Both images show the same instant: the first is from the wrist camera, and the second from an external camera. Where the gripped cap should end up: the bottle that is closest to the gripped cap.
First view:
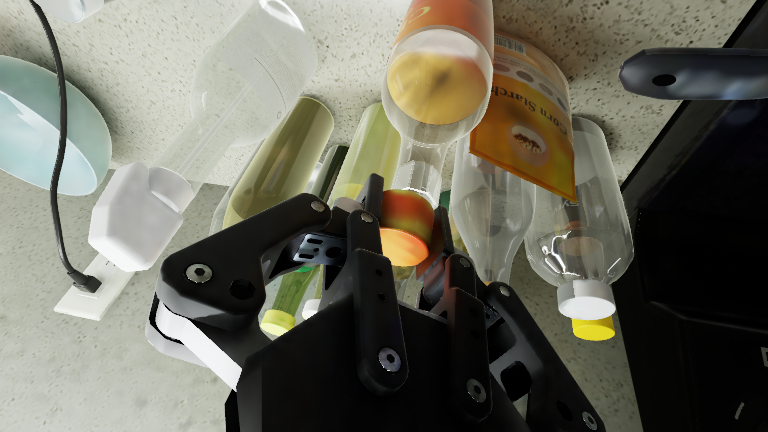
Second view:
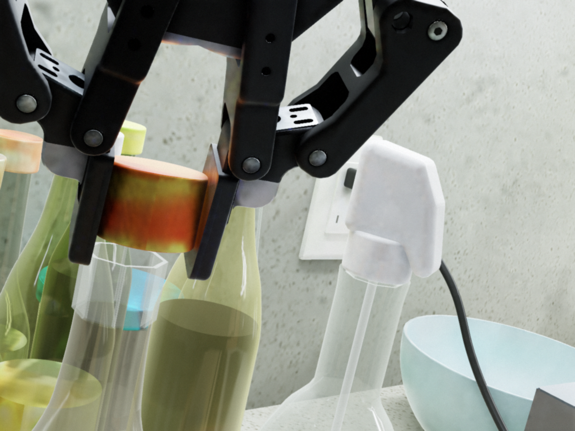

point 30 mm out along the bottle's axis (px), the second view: (144, 157)
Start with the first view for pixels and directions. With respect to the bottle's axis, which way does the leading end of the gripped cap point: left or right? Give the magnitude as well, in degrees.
1 degree right
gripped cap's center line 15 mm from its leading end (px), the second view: (152, 191)
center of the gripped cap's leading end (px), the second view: (143, 239)
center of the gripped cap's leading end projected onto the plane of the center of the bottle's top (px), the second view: (139, 256)
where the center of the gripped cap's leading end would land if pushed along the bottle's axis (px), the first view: (404, 201)
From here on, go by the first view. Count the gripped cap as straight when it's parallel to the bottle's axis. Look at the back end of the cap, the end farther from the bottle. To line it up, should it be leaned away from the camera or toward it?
Toward it
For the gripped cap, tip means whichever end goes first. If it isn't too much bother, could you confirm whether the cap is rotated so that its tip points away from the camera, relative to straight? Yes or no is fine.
No
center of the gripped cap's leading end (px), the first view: (403, 209)
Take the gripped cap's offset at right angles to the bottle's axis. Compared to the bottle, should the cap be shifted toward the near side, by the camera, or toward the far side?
Toward the far side, 1.7 mm.
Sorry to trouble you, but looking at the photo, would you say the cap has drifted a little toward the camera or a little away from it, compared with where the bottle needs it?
toward
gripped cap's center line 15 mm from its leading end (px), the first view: (396, 234)
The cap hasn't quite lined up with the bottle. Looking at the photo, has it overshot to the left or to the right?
It has overshot to the left.
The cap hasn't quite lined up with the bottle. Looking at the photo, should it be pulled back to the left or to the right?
It should be pulled back to the right.
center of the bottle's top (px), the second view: (125, 254)
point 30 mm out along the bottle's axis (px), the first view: (401, 255)
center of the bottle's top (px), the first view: (412, 205)
